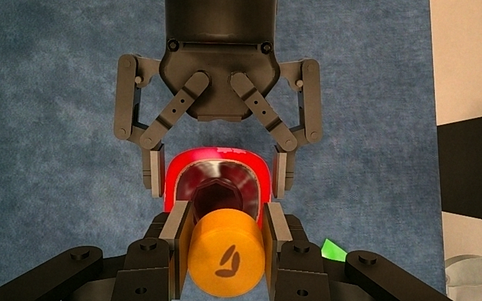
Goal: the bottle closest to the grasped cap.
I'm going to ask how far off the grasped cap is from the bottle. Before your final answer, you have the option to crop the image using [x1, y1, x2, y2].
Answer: [110, 101, 310, 301]
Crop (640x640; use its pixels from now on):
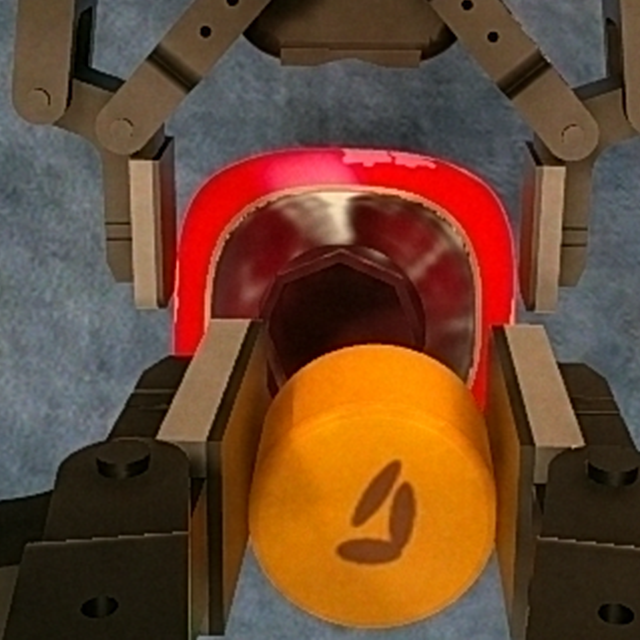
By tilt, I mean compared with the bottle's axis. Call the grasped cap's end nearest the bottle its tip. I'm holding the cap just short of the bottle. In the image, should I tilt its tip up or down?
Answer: Down
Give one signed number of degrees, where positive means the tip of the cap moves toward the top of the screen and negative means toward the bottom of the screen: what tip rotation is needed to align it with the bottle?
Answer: -17
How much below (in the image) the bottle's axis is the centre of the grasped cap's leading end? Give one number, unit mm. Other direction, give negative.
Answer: 13.3
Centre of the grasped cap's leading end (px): (374, 450)
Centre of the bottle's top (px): (338, 340)
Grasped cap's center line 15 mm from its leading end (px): (373, 510)
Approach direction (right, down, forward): [-0.04, 0.05, 1.00]
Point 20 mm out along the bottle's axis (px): (334, 356)
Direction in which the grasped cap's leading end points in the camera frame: [-0.03, -0.24, 0.97]
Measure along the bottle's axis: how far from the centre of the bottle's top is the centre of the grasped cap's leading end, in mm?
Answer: Unclear when looking along the axis: probably 0 to 16 mm. A side view would help.
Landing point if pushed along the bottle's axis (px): (374, 434)
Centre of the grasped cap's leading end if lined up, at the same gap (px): (335, 349)
